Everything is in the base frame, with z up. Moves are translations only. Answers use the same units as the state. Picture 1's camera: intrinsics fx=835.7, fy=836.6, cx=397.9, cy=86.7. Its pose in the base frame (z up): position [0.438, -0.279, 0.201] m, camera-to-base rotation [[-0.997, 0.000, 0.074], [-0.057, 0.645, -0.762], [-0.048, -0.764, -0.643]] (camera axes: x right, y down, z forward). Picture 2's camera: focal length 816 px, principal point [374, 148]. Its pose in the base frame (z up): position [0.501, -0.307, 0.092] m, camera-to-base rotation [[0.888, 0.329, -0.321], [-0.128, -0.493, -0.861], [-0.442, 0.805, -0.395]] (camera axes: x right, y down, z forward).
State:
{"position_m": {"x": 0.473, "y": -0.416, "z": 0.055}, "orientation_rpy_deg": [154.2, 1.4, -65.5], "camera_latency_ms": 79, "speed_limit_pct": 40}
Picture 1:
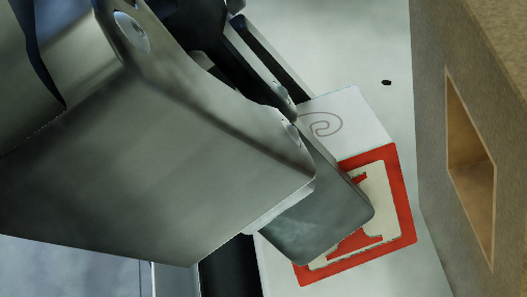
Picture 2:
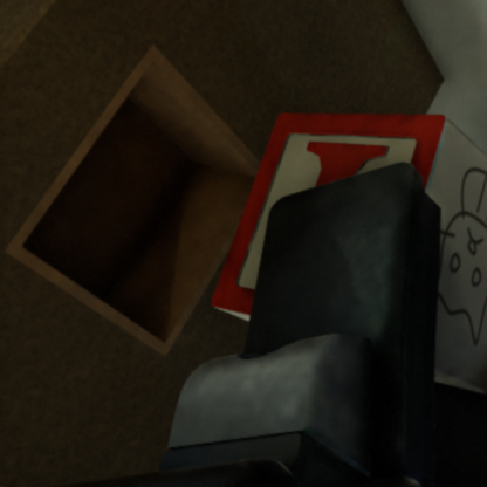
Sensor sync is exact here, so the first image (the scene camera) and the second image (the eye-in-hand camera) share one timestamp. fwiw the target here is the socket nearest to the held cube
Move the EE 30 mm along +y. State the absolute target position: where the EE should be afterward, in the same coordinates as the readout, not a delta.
{"x": 0.473, "y": -0.386, "z": 0.055}
